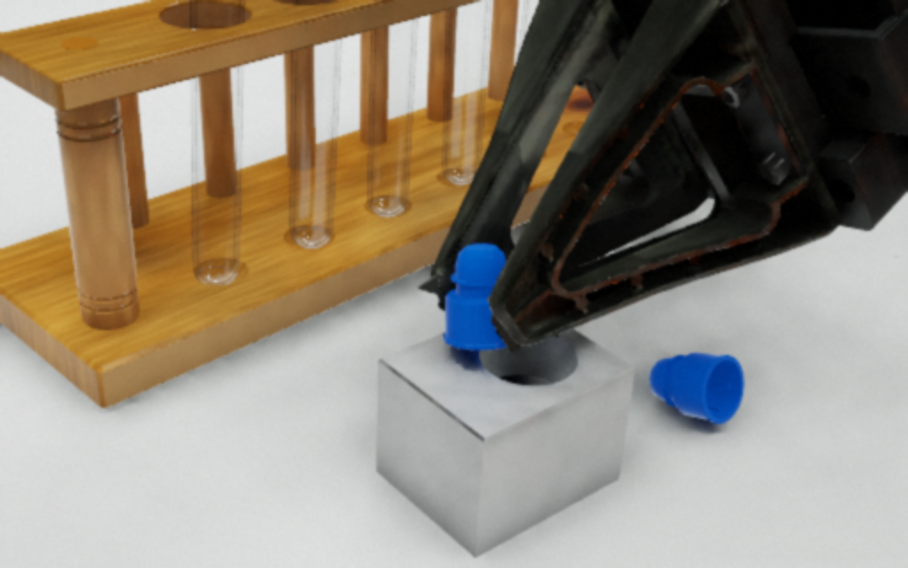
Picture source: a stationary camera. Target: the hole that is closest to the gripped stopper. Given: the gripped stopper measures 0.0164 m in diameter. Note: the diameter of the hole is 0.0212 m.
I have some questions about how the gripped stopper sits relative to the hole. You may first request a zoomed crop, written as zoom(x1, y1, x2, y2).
zoom(290, 160, 610, 480)
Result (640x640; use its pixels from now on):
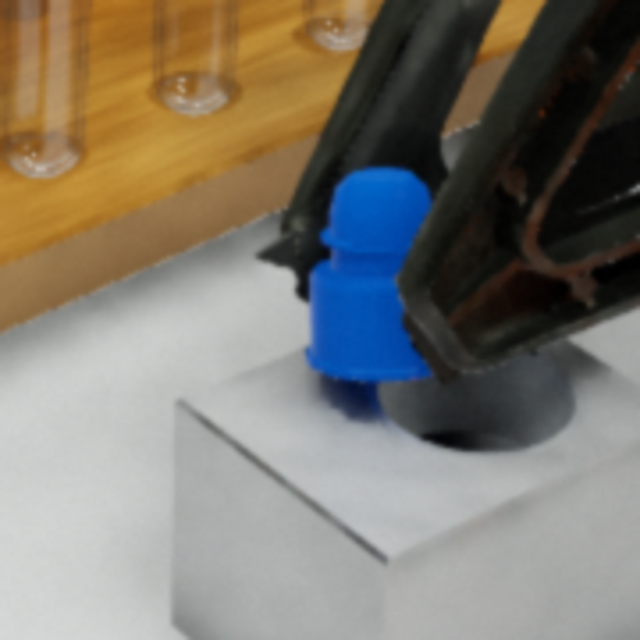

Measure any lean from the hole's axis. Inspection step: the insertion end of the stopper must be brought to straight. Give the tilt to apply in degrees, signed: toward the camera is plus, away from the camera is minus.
-16.1°

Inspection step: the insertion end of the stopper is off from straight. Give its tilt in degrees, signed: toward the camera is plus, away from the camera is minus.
16.1°

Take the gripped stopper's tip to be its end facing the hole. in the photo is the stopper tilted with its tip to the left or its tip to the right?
right

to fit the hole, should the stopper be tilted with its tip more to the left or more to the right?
left

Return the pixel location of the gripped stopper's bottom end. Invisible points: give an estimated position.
[383, 359]

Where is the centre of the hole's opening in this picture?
[476, 395]

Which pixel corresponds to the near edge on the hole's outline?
[473, 452]

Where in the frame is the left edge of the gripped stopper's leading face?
[306, 358]

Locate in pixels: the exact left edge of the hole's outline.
[377, 387]

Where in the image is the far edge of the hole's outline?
[479, 342]

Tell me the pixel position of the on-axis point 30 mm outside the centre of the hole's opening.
[498, 148]

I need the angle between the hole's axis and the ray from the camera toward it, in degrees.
56.3

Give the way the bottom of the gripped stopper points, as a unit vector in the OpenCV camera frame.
[0.02, 0.97, 0.24]

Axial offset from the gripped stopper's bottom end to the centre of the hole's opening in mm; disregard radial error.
4 mm

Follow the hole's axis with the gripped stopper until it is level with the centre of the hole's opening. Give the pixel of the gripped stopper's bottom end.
[381, 390]

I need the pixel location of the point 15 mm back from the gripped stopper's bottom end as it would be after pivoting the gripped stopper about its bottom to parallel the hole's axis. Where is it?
[391, 237]
